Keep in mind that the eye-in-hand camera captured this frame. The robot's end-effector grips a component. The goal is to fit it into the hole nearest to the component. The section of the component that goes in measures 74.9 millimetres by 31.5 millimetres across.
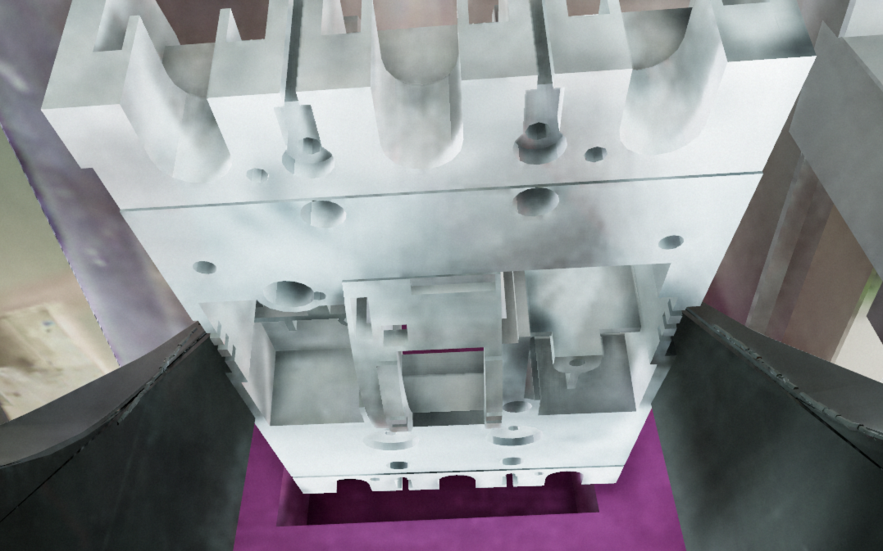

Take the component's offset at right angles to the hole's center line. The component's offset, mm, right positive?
6.0 mm

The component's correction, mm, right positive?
-6.0 mm

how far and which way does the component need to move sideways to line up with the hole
6.0 mm left

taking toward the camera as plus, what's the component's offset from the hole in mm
-2.9 mm

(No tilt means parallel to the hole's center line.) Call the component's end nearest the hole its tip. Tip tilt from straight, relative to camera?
16° away from the camera.

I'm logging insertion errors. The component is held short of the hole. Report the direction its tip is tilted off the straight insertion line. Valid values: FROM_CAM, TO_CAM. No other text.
FROM_CAM

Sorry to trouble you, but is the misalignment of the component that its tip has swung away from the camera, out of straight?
Yes
